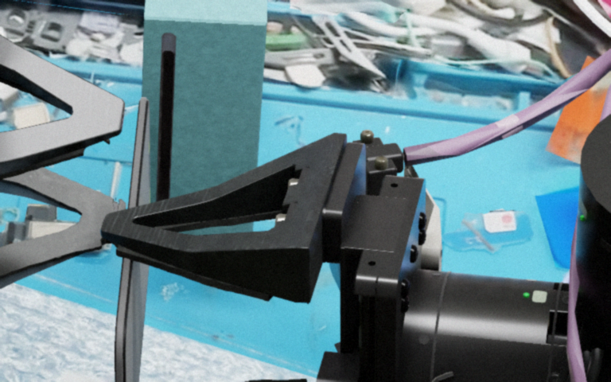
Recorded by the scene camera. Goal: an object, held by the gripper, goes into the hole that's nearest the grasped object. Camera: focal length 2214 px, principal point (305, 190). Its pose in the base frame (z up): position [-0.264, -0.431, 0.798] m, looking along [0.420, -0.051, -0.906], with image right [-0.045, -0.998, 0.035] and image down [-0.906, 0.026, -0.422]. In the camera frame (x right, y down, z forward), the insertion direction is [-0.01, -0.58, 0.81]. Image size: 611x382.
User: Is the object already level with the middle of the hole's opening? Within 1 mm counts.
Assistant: Yes

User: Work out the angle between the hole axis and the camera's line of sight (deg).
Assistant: 34.2°

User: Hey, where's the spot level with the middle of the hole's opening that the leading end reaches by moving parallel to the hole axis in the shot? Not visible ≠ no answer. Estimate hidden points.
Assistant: (145, 169)

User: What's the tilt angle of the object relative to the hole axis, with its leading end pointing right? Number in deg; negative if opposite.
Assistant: +0.6

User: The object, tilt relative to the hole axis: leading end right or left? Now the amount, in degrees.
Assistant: Right, 0.6°

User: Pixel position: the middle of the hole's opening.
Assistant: (165, 135)

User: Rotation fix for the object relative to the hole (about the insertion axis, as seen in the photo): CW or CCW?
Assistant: CW

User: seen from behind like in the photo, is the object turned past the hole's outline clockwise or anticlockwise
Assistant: anticlockwise

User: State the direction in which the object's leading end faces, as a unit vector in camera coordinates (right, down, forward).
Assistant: [-0.01, -0.57, 0.82]

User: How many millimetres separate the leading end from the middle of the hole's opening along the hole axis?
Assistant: 0 mm

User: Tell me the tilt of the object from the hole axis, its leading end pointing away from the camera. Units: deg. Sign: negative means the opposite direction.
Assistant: +0.9

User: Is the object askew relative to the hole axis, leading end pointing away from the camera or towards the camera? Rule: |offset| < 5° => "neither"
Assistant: neither

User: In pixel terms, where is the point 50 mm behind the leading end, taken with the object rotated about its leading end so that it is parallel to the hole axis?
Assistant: (139, 251)

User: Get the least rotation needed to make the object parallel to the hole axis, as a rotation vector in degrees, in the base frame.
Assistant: [0, -1, 0]

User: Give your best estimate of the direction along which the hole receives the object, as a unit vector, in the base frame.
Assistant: [0.87, -0.04, -0.49]

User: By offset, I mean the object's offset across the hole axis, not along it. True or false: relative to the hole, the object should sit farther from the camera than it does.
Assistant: False

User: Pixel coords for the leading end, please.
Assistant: (145, 169)

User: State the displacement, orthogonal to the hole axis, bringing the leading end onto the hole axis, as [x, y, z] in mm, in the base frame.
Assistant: [7.1, -7.6, 13.1]

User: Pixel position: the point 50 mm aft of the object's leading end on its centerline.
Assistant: (138, 250)

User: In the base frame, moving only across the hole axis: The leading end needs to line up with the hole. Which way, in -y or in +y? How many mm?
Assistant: -y, 8 mm

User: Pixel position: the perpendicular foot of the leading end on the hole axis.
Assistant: (165, 136)

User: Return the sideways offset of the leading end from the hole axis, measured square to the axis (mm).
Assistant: 17 mm
